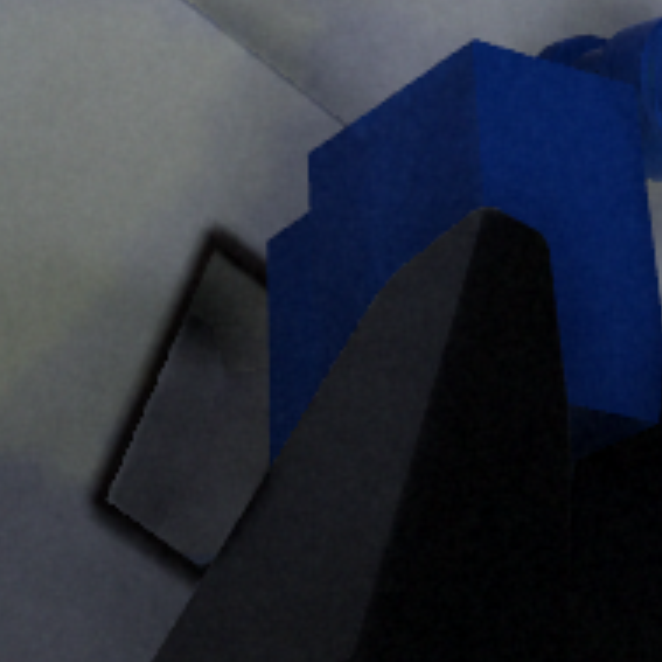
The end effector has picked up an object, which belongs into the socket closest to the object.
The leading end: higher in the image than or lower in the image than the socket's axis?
Higher
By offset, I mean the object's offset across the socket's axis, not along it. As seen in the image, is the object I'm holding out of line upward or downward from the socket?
upward
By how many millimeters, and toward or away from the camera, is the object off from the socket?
2.0 mm toward the camera.
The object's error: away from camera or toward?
Toward the camera.
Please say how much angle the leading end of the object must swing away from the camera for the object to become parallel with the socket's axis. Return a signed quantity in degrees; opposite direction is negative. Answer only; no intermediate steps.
-1
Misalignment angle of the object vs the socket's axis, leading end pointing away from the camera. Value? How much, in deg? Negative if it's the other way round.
1
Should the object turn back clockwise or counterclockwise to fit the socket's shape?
clockwise
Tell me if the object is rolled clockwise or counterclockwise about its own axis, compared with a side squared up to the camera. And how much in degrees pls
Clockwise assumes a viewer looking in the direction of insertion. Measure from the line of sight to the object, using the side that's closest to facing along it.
33° clockwise
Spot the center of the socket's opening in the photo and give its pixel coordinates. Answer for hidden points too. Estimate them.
(224, 411)
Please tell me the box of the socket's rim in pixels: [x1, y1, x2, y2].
[109, 248, 317, 563]
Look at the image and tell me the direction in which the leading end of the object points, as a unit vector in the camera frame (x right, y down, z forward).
[-0.53, 0.48, 0.70]
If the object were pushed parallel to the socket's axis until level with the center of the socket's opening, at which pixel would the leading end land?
(198, 392)
